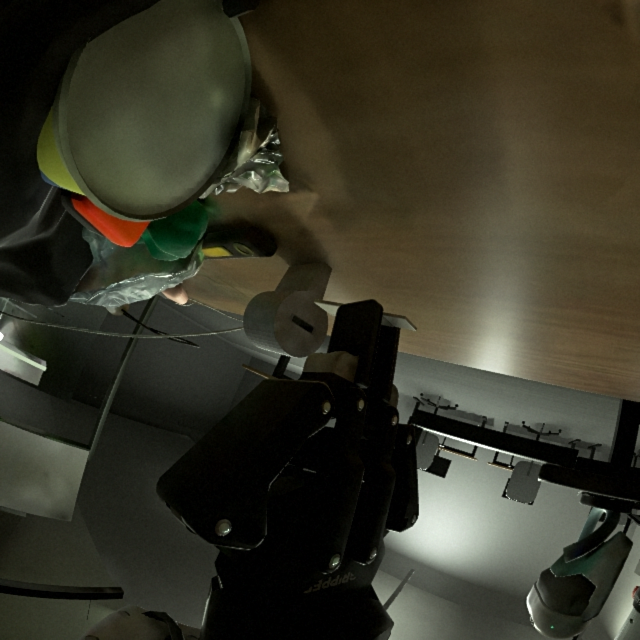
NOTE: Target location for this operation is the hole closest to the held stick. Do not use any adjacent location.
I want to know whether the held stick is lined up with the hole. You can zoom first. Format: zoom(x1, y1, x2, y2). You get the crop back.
zoom(220, 220, 410, 410)
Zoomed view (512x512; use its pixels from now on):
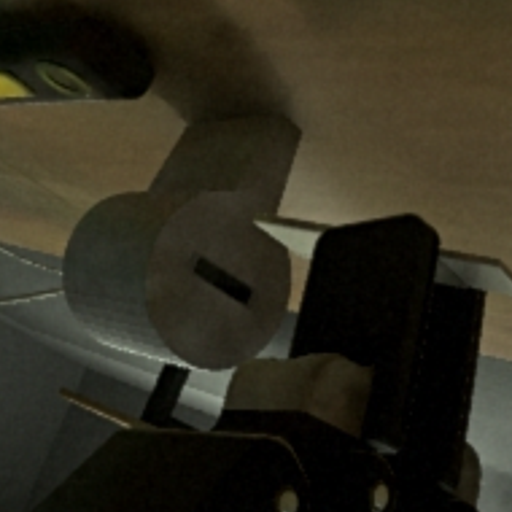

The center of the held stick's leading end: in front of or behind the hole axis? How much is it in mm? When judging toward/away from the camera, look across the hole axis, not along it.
In front, 6.5 mm

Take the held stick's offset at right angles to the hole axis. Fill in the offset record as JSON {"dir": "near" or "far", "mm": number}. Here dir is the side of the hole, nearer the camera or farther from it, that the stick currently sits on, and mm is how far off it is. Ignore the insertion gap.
{"dir": "near", "mm": 6.5}

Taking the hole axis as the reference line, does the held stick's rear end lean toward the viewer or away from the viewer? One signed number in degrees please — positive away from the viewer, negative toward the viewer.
+2

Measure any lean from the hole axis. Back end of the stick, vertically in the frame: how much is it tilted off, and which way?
5°, down

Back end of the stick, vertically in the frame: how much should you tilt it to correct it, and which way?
5°, up

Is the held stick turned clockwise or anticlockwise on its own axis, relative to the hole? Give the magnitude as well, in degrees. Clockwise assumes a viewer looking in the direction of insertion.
0°
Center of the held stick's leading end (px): (277, 234)
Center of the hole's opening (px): (223, 281)
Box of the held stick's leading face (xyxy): [250, 211, 303, 256]
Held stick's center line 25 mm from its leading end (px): (370, 252)
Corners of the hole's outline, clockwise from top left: (199, 255), (253, 289), (246, 305), (192, 272)
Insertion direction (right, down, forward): [-0.64, -0.06, 0.77]
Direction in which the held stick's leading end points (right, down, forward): [-0.65, -0.16, 0.75]
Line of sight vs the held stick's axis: 42°
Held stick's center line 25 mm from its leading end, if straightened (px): (369, 238)
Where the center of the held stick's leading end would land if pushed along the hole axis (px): (204, 231)
